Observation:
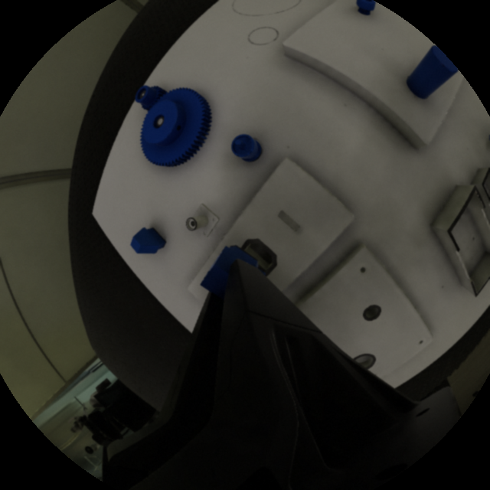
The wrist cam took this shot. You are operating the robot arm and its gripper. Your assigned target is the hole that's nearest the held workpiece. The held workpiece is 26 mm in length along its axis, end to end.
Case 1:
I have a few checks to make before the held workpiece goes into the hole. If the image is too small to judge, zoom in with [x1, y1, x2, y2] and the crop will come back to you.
[200, 200, 300, 300]
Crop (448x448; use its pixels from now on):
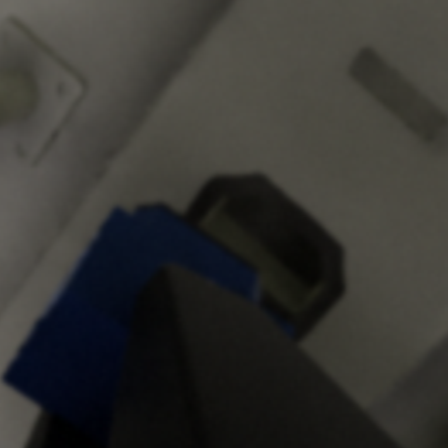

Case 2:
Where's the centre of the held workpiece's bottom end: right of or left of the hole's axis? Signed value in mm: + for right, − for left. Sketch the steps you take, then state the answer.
Leading end at (191, 260), hole at (266, 249)
Gap along the axis ≈ 22.4 mm
Pushed straight in, it lands at (247, 208)
Its miss has a component of 20.0 px left
Scale that way ≈ 7.22 px/mm
Offset = 20.0 / 7.22 = 2.8 mm
Final answer: -2.8

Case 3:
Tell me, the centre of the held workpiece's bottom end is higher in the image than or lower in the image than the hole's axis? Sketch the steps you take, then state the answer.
Leading end at (191, 260), hole at (266, 249)
Gap along the axis ≈ 22.4 mm
Pushed straight in, it lands at (247, 208)
Its miss has a component of 39.1 px up in the image
Scale that way ≈ 7.14 px/mm
Offset = 39.1 / 7.14 = 5.5 mm
Final answer: Higher

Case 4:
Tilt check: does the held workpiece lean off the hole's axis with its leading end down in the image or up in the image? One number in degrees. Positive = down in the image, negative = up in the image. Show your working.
Leading end at (191, 260)
10 mm back along its center line: (173, 307)
If it were straight, that would be at (156, 292)
The difference has a component of 14.0 px down in the image
At about 9.35 px/mm, that's 14.0 / 9.35 = 1.5 mm
Its tail end leans asin(1.5 / 10) = 9° that way, so its leading end points up in the image
Final answer: -9

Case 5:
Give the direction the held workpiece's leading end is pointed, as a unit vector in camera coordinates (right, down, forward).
[0.16, -0.40, 0.90]
